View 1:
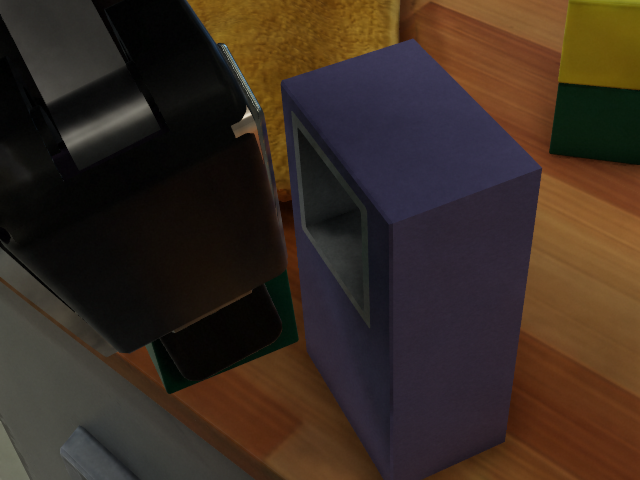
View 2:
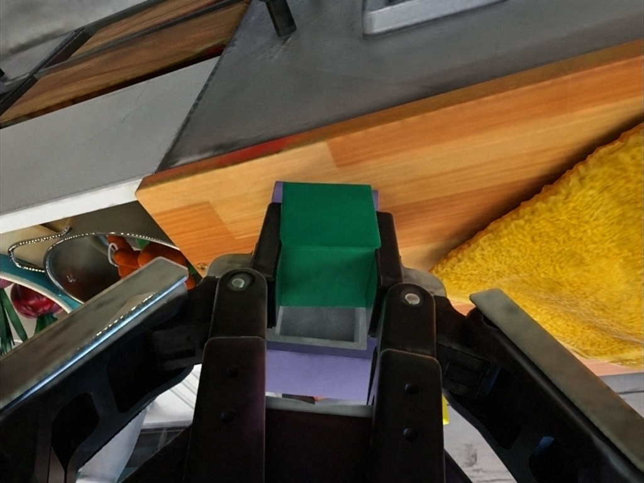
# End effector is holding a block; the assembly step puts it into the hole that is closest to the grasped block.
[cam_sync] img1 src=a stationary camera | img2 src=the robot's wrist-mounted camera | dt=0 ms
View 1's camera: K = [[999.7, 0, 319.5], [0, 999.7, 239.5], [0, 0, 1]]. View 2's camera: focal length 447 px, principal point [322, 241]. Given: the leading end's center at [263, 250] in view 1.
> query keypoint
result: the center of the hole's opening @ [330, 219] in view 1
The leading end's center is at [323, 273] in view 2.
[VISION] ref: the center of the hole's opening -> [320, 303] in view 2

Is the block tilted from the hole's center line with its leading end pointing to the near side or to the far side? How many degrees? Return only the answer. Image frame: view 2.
Near side, 1°
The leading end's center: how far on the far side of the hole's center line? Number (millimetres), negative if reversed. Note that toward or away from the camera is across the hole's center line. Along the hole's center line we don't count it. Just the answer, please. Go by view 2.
1.8
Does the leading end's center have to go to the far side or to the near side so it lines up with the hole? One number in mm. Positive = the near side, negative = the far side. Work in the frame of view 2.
1.8
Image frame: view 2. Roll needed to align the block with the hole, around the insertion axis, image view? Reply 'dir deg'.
cw 6
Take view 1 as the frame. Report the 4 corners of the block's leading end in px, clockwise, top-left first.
[227, 159], [281, 235], [300, 342], [248, 262]
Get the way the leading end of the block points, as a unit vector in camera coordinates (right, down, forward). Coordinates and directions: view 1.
[0.90, -0.35, 0.26]
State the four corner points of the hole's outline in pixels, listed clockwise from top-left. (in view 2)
[285, 269], [360, 276], [359, 342], [274, 334]
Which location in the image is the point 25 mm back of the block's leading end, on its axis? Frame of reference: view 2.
[328, 222]
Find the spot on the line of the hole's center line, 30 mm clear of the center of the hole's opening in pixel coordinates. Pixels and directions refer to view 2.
[325, 250]
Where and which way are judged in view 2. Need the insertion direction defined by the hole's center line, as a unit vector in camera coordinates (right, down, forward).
[-0.06, 0.68, 0.73]
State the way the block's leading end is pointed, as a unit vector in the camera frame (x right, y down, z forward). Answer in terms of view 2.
[-0.06, 0.70, 0.72]
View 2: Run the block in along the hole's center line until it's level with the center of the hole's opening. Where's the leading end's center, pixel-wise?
[320, 300]
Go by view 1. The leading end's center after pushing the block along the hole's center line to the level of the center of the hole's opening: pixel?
[331, 225]
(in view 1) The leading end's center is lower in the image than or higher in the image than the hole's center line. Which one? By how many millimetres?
Lower, 1.2 mm
